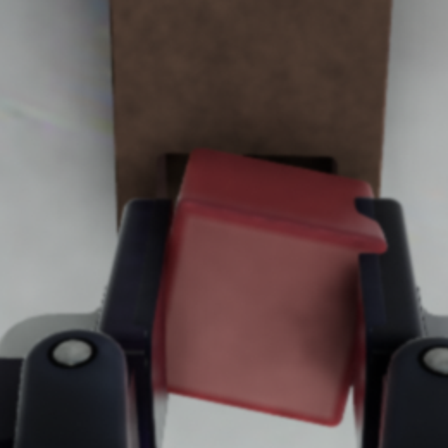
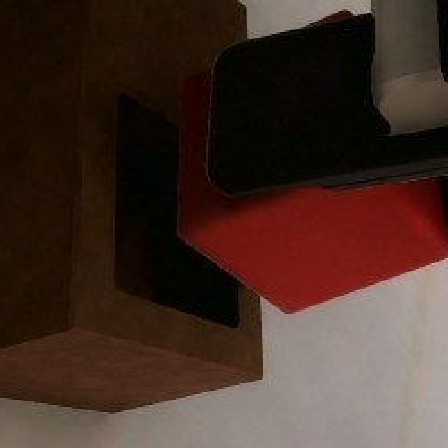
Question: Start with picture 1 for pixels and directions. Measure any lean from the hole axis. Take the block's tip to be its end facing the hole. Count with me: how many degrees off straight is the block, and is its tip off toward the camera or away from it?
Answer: 5.7 degrees, away from the camera.

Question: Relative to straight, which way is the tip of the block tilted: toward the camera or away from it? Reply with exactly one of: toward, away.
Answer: away

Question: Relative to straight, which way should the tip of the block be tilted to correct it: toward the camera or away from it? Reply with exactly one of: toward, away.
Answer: toward

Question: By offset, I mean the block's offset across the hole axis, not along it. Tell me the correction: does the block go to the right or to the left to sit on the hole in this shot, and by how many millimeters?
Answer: To the left, 3 millimeters

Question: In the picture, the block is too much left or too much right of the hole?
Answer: Too much right

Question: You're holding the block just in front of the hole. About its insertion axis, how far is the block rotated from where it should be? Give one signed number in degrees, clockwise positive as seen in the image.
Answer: +10.9°

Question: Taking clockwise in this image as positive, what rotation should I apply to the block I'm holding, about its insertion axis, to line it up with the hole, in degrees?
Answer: -10.9°

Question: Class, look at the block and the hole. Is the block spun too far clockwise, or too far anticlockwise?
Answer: clockwise

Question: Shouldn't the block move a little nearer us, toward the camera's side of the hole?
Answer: No

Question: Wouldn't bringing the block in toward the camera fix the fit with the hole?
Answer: No
